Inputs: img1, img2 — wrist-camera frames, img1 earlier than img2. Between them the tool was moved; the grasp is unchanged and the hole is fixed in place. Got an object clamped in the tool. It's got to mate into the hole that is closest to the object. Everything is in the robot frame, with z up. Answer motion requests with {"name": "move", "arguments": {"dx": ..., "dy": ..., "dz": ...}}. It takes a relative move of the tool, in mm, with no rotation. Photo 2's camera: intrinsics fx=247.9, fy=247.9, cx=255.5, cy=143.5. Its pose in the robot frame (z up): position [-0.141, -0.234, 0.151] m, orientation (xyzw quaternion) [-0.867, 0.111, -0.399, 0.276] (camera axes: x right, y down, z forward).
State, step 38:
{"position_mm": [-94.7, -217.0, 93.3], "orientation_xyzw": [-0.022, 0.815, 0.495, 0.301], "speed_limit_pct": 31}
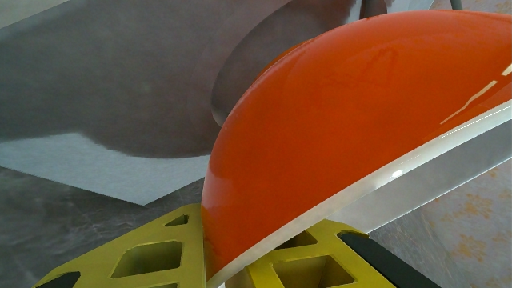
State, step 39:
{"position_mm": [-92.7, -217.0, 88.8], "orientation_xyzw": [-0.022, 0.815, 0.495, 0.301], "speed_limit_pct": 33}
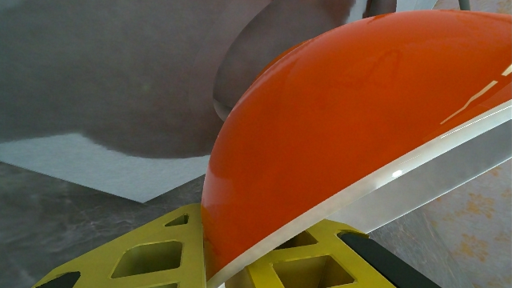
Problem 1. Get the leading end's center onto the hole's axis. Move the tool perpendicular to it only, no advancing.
{"name": "move", "arguments": {"dx": 3.6, "dy": 0.0, "dz": 5.7}}
